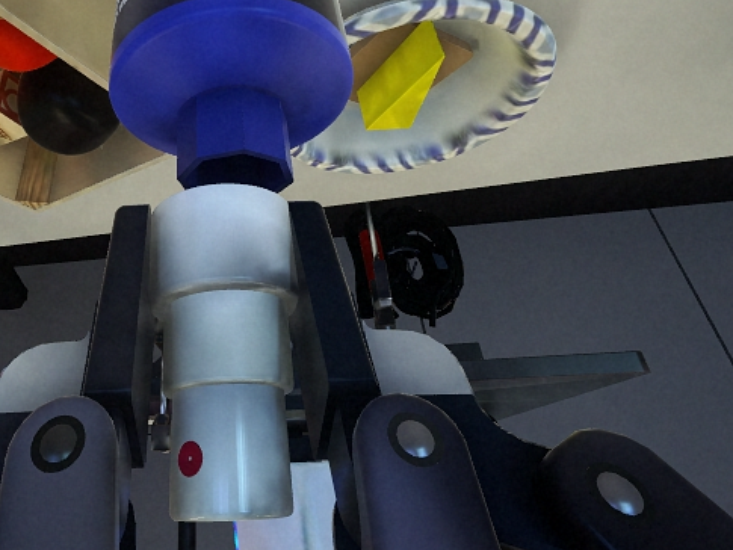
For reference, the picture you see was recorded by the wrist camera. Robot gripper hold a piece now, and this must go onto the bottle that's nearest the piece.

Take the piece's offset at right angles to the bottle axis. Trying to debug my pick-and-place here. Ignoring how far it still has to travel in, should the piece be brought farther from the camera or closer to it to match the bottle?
Closer
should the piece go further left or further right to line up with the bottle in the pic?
further right
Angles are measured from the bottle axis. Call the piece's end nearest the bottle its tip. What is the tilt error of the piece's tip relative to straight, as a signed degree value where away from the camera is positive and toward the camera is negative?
+2°
